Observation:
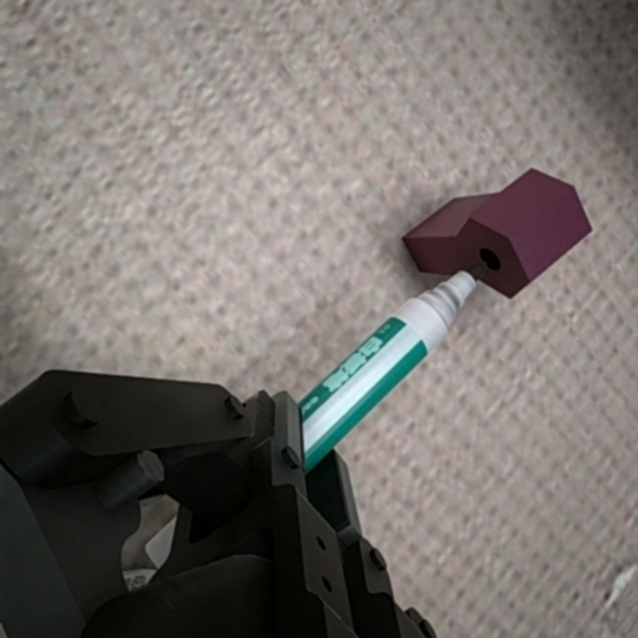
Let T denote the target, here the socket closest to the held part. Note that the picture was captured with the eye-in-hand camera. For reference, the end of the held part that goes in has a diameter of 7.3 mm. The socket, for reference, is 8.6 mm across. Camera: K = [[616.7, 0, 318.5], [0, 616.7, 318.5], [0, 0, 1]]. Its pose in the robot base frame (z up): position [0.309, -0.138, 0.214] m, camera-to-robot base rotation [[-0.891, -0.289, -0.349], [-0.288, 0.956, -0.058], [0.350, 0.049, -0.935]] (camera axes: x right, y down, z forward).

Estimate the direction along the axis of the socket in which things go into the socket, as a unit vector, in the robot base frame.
[-0.60, -0.80, 0.00]

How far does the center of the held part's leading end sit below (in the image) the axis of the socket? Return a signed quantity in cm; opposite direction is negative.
0.0

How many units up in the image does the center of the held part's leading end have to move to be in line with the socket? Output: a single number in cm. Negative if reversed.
0.0

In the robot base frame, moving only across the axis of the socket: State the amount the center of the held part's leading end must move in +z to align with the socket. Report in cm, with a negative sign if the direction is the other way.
0.0

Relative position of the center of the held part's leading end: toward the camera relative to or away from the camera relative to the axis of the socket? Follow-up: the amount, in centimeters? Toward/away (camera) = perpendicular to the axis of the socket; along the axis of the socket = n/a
toward, 0.1 cm

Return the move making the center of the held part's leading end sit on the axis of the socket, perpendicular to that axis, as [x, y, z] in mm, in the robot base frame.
[-0.3, 0.2, -0.4]

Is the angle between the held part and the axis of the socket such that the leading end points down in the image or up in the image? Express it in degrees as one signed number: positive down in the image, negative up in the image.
-4

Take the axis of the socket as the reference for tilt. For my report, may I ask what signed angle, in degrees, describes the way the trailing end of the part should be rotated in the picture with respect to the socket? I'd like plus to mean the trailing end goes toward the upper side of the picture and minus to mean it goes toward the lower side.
+4°
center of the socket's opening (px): [490, 259]
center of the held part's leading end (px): [484, 262]
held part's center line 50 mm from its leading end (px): [374, 368]
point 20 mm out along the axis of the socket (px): [444, 295]
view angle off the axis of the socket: 60°
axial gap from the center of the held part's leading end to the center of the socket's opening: 0.3 cm
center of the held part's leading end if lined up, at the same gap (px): [484, 263]
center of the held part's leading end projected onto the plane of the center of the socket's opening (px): [490, 258]
